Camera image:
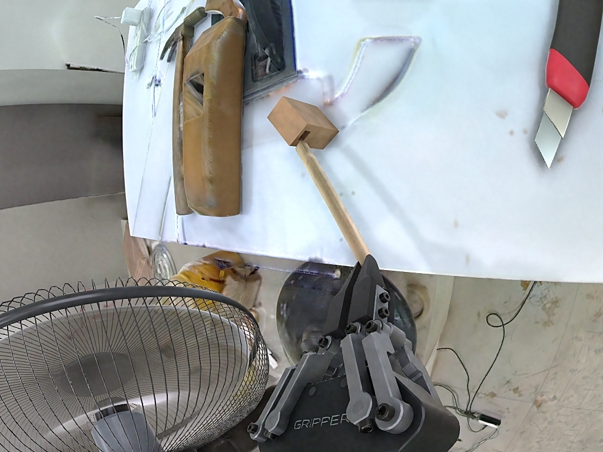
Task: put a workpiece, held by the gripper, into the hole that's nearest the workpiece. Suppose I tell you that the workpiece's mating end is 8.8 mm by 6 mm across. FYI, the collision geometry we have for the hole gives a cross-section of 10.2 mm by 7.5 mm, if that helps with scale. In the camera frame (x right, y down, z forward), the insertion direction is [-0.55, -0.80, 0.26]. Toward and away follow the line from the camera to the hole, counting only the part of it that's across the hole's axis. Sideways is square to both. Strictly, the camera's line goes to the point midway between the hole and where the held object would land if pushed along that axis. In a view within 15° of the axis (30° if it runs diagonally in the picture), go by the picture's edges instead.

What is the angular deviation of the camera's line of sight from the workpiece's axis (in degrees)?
54 degrees

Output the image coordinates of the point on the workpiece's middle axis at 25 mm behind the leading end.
(314, 168)

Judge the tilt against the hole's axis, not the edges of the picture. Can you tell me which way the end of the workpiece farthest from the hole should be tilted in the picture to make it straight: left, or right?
Right

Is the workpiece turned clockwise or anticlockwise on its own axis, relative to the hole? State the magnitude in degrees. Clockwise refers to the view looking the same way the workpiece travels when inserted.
Can't tell exactly from this view: somewhere between 23 degrees clockwise and 19 degrees anticlockwise. I'd look again from closer, or from another side.

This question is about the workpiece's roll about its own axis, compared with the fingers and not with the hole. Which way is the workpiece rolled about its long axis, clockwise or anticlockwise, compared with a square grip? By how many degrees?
Unclear from this view: somewhere between 28 degrees clockwise and 14 degrees anticlockwise. I'd look again from closer, or from another side.

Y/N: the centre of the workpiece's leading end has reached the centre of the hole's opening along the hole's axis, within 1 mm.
no

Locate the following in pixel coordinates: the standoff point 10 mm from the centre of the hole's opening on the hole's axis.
(311, 144)

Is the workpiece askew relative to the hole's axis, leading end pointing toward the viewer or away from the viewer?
away

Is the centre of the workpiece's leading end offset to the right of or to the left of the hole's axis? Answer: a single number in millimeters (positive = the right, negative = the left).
-7.0

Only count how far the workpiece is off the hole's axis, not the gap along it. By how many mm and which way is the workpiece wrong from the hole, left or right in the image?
7.0 mm left

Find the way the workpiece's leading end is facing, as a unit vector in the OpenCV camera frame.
[-0.41, -0.83, 0.37]

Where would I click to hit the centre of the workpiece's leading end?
(300, 145)

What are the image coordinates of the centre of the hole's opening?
(304, 135)

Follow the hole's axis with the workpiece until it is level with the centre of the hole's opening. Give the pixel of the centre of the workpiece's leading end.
(297, 141)
